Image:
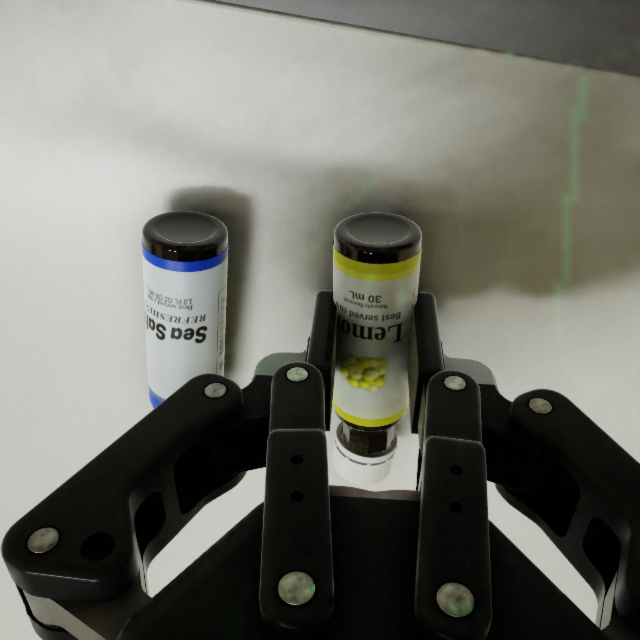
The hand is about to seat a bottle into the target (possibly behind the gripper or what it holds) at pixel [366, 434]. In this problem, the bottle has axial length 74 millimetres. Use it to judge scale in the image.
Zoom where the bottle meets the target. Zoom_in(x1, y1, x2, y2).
zoom_in(240, 280, 460, 500)
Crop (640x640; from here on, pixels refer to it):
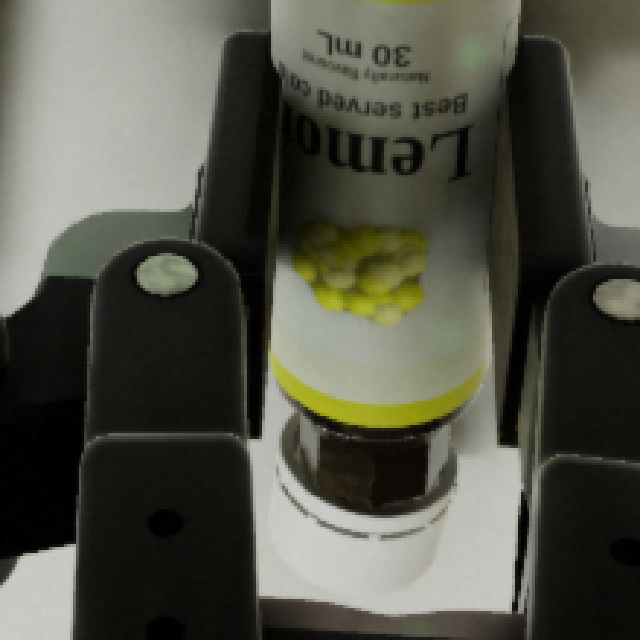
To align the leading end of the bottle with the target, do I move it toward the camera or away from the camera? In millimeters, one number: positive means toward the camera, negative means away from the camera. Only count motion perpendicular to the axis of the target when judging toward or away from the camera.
-3.0
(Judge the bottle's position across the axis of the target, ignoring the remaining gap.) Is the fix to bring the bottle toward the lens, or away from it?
Away from the lens, 3.0 mm.
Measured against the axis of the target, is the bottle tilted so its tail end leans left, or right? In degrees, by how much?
Left, 6.5 deg
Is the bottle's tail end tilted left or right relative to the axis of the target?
Left
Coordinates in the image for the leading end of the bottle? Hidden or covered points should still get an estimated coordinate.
[373, 454]
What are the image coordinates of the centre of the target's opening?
[369, 450]
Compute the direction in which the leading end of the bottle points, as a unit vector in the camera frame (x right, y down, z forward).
[0.01, 0.83, 0.55]
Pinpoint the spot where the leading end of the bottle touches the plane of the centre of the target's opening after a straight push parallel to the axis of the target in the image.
[370, 469]
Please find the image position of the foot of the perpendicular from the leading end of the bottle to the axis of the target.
[372, 435]
